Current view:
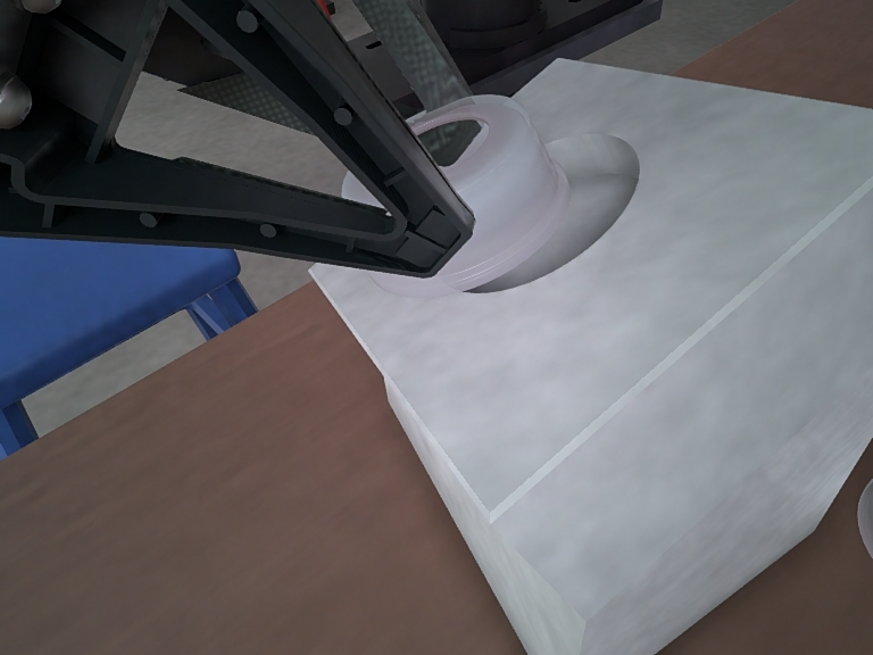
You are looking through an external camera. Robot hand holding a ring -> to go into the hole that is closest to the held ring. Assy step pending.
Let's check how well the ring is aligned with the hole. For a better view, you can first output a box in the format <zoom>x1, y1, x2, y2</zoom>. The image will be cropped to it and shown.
<zoom>210, 0, 700, 490</zoom>
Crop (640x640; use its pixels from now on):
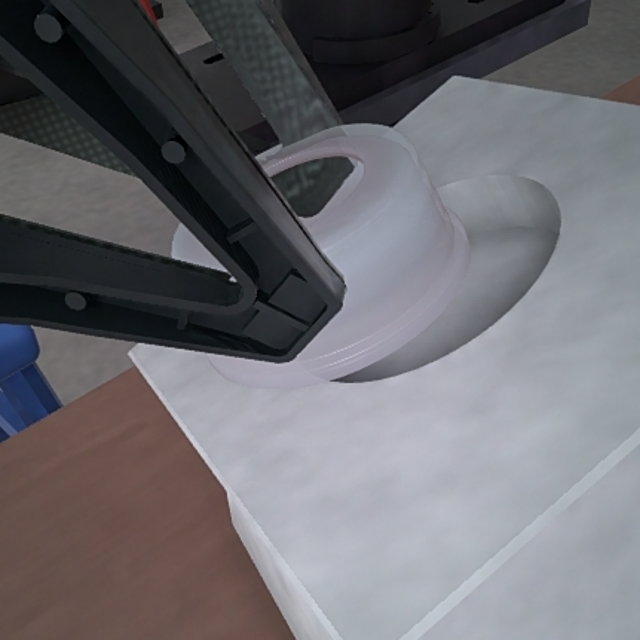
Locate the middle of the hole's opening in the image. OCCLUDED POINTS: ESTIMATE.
(417,273)
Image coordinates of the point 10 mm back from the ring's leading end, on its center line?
(308,241)
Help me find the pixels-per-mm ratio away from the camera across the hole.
3.2
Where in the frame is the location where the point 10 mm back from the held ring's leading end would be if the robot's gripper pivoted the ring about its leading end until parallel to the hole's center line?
(300,245)
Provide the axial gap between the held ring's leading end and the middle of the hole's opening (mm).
4.9
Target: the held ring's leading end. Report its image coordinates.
(333,293)
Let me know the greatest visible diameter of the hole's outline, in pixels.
304
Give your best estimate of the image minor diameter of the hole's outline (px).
152
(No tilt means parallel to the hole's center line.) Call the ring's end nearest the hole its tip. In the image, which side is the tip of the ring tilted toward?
Left
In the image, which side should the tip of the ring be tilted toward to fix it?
Right
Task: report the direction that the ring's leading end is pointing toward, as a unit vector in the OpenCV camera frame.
[0.39, 0.70, 0.60]
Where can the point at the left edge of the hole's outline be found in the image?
(294,355)
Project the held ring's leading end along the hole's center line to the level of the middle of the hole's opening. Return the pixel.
(348,315)
